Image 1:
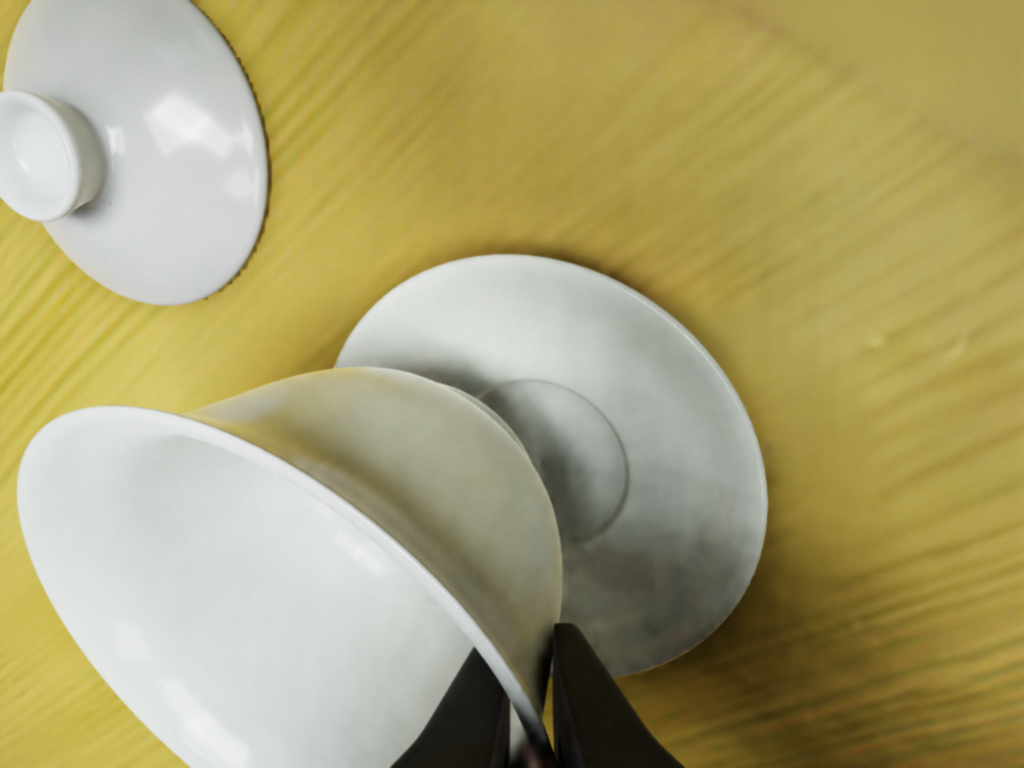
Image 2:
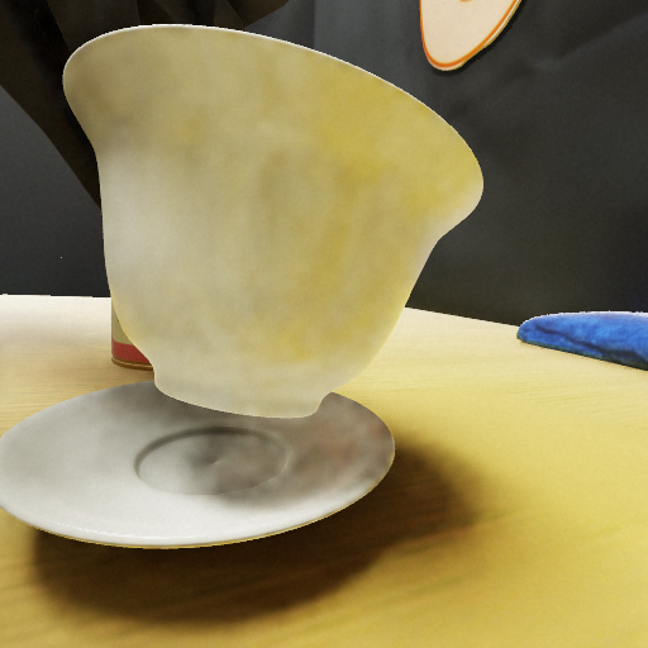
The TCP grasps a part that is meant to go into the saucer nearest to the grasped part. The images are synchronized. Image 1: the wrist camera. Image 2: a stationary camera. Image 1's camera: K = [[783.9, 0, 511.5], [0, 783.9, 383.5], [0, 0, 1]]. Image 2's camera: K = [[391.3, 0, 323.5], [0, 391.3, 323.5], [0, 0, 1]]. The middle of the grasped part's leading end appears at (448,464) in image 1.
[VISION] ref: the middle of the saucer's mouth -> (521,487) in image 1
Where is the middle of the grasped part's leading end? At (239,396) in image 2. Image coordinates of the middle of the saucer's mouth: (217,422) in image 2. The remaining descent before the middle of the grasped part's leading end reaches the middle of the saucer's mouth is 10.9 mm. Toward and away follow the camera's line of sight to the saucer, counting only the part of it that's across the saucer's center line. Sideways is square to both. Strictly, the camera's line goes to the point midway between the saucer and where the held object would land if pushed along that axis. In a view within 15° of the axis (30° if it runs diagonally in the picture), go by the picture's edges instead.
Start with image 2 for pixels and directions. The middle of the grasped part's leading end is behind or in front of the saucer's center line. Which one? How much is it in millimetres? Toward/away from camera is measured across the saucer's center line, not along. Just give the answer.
In front, 12 mm
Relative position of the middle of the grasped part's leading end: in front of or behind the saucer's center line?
In front
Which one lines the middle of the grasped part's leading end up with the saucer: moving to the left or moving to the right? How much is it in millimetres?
Left, 5 mm
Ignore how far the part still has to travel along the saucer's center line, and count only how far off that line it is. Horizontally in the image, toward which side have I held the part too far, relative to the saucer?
The right.
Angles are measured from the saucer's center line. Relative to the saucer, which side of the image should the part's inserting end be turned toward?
Right
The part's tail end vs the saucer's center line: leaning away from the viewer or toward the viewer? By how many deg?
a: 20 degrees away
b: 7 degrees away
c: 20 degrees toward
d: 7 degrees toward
b
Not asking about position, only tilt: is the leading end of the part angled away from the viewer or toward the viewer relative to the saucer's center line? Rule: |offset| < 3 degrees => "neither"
Toward
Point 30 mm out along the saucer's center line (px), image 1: (458,570)
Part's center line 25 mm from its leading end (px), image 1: (373,553)
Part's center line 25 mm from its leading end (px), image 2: (261,289)
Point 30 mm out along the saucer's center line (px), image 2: (221,307)
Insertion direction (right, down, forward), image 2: [-0.06, 0.99, 0.12]
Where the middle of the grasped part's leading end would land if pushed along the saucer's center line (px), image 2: (237,441)
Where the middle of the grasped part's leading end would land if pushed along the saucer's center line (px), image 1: (471,440)
